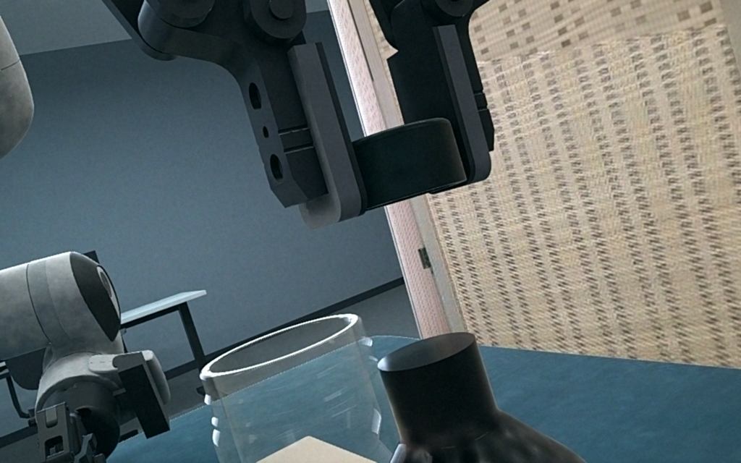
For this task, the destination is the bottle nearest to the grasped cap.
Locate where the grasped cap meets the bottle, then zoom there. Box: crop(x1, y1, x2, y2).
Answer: crop(300, 70, 620, 390)
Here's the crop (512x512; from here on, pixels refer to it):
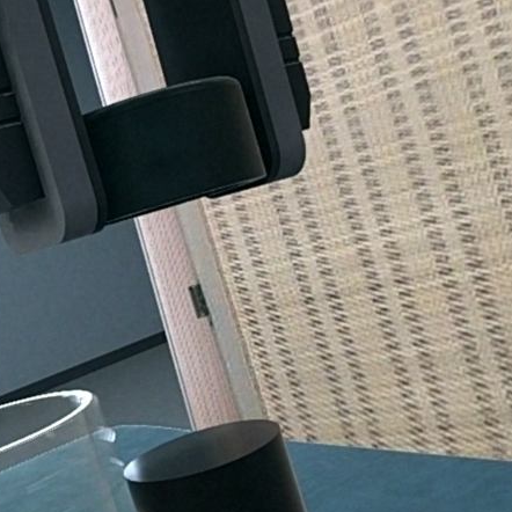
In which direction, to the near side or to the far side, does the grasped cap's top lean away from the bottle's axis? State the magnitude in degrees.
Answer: 2° to the far side
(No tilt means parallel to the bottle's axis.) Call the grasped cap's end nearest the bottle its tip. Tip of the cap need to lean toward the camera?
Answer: No
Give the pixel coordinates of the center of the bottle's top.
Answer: [201, 449]
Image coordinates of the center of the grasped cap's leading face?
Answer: [168, 205]
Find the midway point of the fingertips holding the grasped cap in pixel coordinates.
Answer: [147, 168]
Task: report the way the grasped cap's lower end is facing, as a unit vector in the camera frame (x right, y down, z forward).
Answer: [0.29, 0.96, 0.01]
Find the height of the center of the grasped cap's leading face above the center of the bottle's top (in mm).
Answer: 35.6
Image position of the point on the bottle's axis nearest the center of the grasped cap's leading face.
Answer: [127, 218]
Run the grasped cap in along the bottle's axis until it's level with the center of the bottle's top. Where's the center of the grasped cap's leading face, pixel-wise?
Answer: [241, 434]
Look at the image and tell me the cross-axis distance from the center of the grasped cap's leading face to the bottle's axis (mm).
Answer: 6.4
